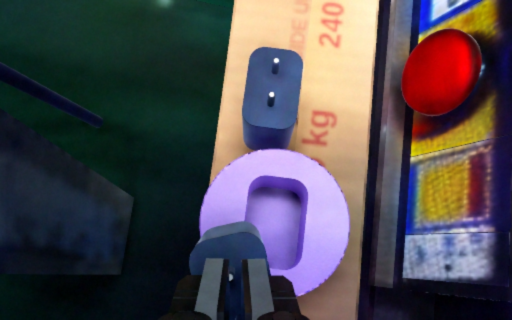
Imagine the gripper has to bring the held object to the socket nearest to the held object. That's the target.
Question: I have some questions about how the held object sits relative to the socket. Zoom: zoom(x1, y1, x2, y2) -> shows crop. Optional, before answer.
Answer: zoom(120, 40, 400, 320)
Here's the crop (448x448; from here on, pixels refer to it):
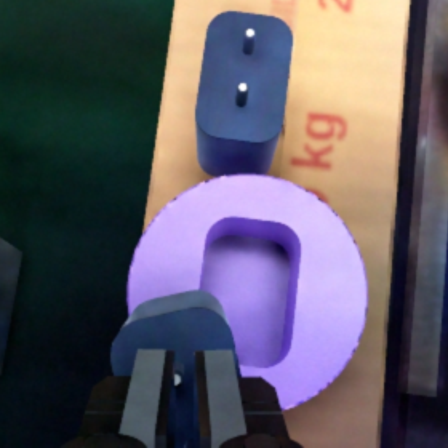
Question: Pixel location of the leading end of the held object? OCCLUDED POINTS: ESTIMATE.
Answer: (186, 367)
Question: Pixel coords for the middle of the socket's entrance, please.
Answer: (247, 290)
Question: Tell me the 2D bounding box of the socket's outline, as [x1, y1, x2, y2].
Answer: [193, 217, 301, 367]
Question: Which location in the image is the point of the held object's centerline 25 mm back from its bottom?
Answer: (185, 385)
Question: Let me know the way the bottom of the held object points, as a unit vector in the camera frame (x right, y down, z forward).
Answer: [-0.03, 0.04, 1.00]
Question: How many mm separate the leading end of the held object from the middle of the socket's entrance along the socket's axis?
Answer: Can't tell exactly from nearly end-on: roughly 0 to 10 mm. A look from the side would settle it.
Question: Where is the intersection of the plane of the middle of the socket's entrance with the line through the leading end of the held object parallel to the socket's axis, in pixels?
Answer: (186, 367)
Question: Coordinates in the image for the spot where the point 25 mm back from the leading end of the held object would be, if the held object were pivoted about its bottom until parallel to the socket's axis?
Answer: (183, 365)
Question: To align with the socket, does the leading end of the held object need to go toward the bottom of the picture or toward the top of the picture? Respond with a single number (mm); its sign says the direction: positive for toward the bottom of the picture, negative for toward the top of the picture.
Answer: -19.4
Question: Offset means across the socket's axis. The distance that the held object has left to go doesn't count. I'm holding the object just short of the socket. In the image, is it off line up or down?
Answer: down
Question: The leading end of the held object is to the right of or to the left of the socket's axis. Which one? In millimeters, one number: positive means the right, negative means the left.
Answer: -15.6
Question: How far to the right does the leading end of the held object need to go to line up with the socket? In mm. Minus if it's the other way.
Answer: 15.6
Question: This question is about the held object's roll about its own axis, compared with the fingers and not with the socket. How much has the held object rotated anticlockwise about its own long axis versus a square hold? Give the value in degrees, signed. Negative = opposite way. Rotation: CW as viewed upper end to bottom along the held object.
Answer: 12.8
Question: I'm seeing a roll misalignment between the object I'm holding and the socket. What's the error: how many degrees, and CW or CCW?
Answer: 19.6° CCW
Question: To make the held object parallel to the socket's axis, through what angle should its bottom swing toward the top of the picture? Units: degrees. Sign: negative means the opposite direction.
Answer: -9.8
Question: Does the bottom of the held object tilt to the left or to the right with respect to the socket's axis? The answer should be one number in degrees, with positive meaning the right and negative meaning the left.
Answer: -0.9
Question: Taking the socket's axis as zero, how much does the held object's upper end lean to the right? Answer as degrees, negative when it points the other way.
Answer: 0.9
